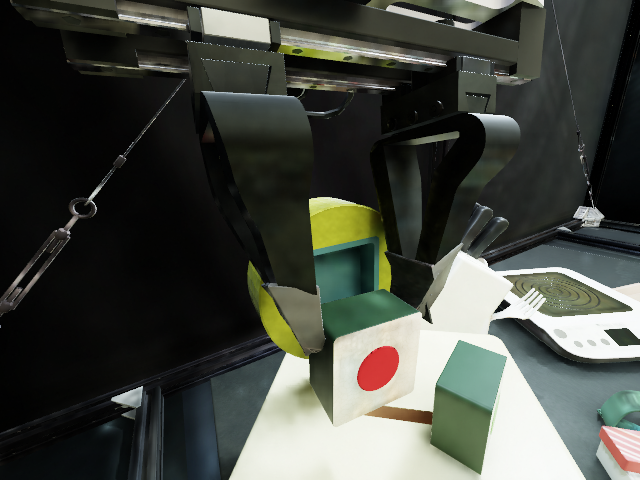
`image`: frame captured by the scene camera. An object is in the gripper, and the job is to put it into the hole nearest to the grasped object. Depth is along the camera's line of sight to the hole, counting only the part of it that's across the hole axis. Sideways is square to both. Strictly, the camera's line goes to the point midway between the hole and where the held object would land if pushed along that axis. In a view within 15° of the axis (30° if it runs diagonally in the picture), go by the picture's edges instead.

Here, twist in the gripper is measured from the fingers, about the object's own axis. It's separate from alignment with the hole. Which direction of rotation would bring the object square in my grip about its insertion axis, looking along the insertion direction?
Counterclockwise
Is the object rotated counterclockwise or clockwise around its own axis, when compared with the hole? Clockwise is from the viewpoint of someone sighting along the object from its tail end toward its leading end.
clockwise
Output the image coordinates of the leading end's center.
[348, 335]
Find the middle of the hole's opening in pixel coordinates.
[341, 286]
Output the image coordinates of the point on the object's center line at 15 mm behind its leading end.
[368, 357]
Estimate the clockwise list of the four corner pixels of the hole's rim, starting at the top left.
[302, 258], [374, 242], [374, 310], [308, 332]
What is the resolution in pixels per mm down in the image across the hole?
2.0
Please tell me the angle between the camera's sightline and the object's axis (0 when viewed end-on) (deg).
46
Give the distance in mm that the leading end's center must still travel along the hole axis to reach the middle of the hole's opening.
21.6 mm
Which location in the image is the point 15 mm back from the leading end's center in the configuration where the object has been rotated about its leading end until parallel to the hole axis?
[368, 357]
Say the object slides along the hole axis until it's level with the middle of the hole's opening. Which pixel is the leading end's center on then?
[325, 310]
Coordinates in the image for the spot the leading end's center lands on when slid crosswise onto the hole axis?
[367, 307]
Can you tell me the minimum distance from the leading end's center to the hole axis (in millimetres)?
14.2
